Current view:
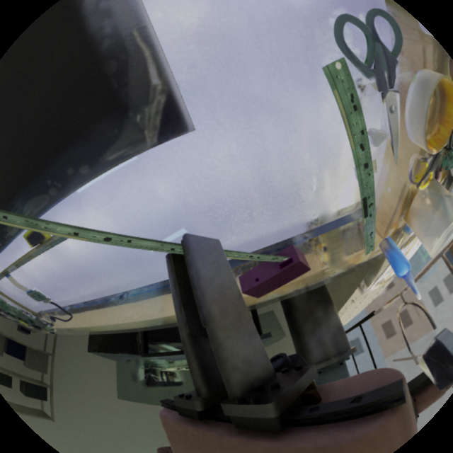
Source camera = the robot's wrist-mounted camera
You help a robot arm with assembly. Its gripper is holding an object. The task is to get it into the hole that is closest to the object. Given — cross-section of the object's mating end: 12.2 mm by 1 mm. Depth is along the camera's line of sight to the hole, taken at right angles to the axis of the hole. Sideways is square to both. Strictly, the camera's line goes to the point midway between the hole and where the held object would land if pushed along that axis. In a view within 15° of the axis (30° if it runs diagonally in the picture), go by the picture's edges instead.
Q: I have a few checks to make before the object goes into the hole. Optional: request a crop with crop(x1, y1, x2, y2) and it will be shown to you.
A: crop(240, 210, 340, 310)
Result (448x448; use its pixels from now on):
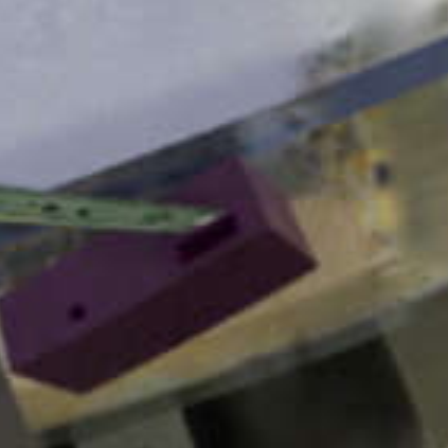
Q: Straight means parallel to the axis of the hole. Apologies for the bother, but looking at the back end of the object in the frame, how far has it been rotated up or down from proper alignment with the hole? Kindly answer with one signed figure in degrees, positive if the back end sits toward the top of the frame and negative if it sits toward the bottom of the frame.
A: -14.2°
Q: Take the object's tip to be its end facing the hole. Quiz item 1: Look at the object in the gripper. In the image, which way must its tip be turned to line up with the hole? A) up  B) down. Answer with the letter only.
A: B
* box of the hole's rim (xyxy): [173, 211, 240, 266]
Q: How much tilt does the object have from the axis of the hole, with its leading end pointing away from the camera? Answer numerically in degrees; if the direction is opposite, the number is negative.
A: 7.9
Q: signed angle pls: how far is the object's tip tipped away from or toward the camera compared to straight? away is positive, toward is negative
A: +7.9°
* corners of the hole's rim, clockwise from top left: [173, 246], [231, 211], [240, 231], [181, 266]
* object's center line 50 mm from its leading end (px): [83, 211]
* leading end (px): [205, 221]
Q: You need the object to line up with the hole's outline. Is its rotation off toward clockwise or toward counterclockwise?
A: It's off toward clockwise.
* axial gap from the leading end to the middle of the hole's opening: 2 mm
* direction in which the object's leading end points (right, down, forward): [0.71, 0.17, 0.68]
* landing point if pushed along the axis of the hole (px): [209, 224]
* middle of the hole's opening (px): [206, 239]
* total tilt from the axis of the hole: 16.2 degrees
